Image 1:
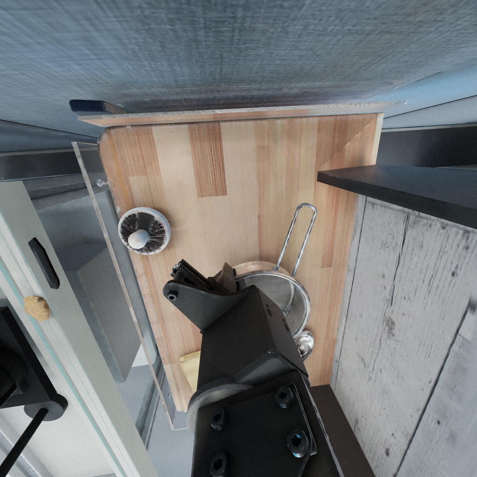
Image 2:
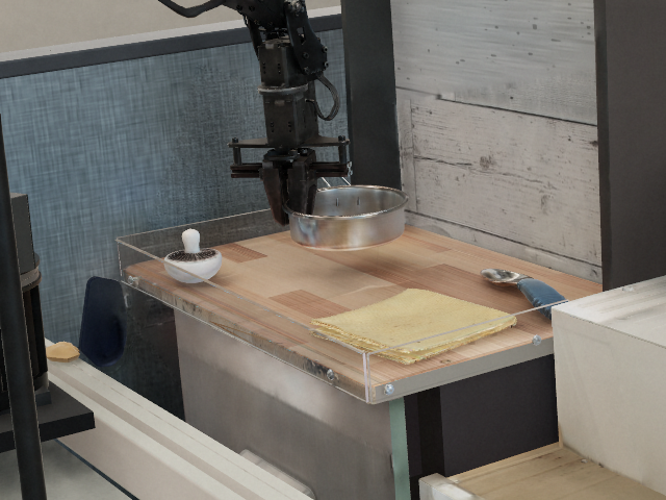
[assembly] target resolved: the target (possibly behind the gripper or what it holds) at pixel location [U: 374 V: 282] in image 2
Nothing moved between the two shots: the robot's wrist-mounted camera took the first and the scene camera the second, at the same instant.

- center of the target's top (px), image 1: [253, 299]
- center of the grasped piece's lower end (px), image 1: [253, 296]
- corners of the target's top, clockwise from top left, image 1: [90, 127], [385, 109], [337, 387], [174, 412]
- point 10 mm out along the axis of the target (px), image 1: [255, 304]
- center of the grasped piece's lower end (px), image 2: [347, 236]
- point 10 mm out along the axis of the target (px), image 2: [373, 269]
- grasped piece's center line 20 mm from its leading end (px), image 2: [346, 211]
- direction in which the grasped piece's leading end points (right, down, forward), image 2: [0.06, 0.96, 0.28]
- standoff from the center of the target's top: 31.8 mm
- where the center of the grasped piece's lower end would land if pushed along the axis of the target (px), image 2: [350, 275]
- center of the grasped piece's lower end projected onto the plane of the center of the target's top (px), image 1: [249, 279]

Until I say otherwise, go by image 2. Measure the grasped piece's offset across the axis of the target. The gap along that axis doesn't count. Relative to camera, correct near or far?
Near
